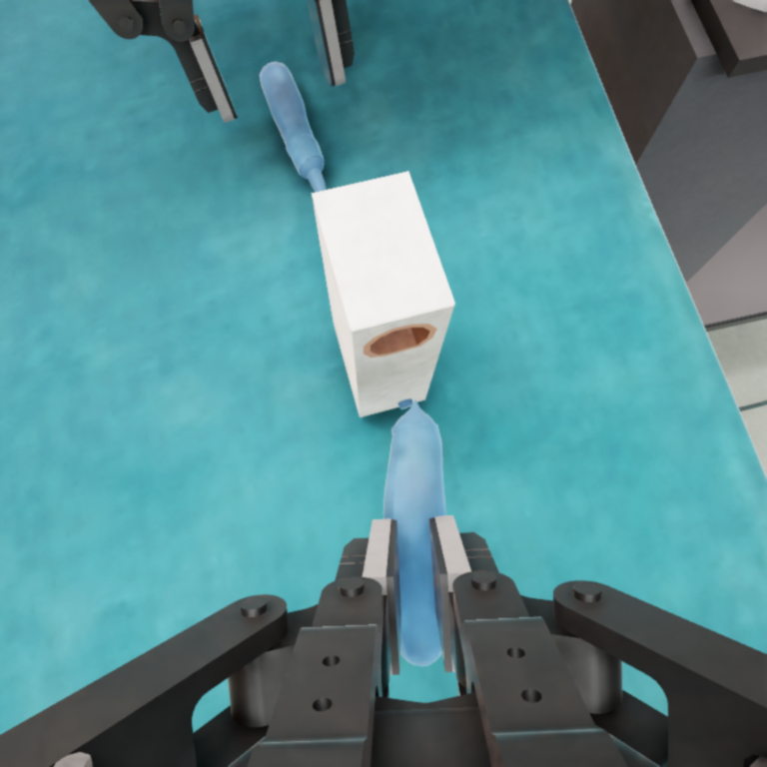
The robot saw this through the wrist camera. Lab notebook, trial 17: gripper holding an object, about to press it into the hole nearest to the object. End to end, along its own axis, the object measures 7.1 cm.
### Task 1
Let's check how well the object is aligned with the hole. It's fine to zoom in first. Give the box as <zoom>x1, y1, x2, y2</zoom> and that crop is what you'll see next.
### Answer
<zoom>250, 290, 640, 680</zoom>
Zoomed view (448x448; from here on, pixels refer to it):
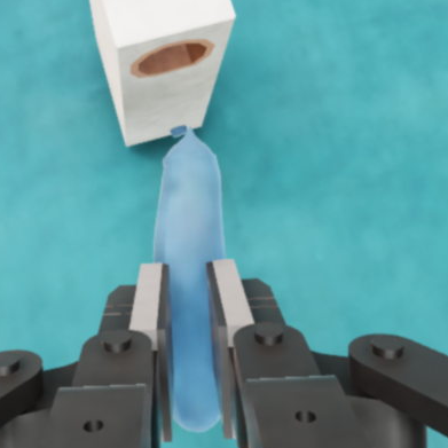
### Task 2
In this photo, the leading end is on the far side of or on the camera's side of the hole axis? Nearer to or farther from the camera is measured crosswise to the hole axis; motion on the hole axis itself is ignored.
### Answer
far side
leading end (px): [190, 125]
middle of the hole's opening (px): [172, 59]
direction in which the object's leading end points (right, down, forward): [0.03, -0.96, 0.26]
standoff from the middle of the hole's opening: 15.8 mm
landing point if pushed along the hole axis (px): [172, 69]
